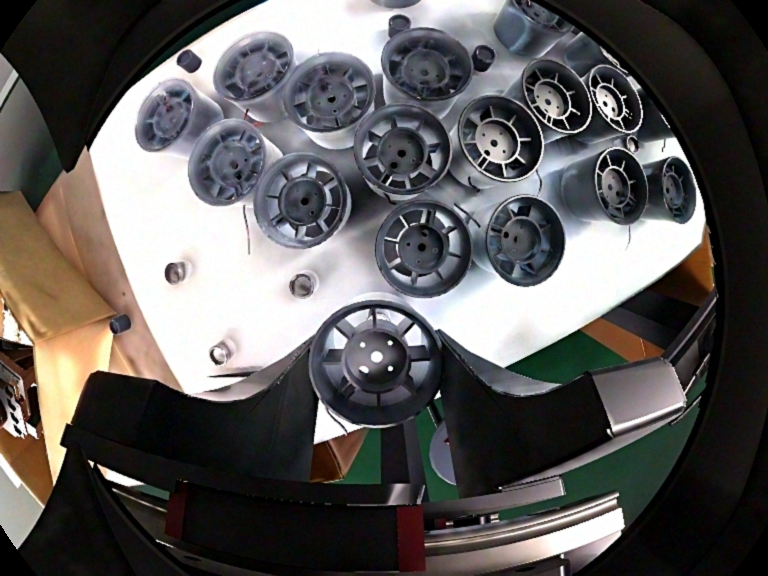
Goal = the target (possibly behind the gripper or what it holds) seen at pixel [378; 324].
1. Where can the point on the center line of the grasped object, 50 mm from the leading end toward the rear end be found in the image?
(376,369)
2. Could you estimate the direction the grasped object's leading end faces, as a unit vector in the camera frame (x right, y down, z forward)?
[-0.01, -0.09, 1.00]
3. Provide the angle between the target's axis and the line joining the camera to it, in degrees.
18.2°
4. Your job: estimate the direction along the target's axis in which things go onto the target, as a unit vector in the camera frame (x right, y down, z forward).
[-0.01, -0.20, 0.98]
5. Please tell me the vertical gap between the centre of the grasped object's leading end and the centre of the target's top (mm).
41.3 mm
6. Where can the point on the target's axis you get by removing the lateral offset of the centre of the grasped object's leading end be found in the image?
(377,347)
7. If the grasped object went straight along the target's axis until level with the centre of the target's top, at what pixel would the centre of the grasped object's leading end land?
(377,316)
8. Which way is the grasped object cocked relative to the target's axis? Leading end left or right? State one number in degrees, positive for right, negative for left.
0.2
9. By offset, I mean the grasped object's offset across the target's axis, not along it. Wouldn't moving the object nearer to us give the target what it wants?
No
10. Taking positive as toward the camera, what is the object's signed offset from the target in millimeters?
+5.8 mm
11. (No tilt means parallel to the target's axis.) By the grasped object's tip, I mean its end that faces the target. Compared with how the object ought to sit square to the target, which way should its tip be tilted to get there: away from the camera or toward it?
Toward it
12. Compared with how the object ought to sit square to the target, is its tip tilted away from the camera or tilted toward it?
Away from the camera
